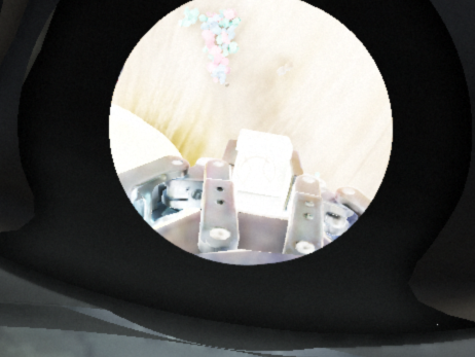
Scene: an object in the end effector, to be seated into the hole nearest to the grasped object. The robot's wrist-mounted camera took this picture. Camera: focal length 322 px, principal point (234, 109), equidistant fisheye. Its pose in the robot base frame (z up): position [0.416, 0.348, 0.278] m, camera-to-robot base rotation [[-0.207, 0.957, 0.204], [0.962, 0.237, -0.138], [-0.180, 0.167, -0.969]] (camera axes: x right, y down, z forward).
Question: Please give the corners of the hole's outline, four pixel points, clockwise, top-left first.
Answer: (238, 173), (286, 179), (284, 200), (229, 193)
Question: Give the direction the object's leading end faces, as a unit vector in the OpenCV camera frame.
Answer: [-0.16, 0.98, 0.12]
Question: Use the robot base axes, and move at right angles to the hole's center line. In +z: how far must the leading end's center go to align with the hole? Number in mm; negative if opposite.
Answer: -12
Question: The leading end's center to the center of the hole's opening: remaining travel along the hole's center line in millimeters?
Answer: 6 mm
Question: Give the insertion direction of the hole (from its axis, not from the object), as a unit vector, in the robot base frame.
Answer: [0.99, 0.14, 0.00]
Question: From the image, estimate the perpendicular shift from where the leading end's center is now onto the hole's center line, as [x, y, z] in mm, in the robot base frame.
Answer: [-0.2, 1.5, -11.5]
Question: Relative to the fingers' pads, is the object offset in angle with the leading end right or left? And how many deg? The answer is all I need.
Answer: 0 deg
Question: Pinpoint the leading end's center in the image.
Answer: (256, 184)
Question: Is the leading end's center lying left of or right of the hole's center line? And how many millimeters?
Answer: left, 2 mm
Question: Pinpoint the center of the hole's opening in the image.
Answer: (259, 186)
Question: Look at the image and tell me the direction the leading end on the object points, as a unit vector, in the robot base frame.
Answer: [1.00, 0.06, 0.07]
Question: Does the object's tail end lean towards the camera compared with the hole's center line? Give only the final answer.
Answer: no
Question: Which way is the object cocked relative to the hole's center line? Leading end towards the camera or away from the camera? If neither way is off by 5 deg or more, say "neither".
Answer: neither
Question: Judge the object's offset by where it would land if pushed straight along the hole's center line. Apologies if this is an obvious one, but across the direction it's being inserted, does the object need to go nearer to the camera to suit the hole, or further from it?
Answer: further
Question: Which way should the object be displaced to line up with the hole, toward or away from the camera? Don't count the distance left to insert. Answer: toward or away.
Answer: away
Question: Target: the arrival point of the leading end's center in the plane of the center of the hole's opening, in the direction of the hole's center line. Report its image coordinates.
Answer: (255, 193)
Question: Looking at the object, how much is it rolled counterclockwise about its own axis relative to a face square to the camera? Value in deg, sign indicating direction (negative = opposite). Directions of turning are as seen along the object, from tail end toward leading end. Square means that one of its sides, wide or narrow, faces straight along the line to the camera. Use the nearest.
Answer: 3
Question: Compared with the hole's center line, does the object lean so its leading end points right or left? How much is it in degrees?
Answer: left, 5 deg
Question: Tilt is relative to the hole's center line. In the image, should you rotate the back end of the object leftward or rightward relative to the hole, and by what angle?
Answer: Leftward, 5°
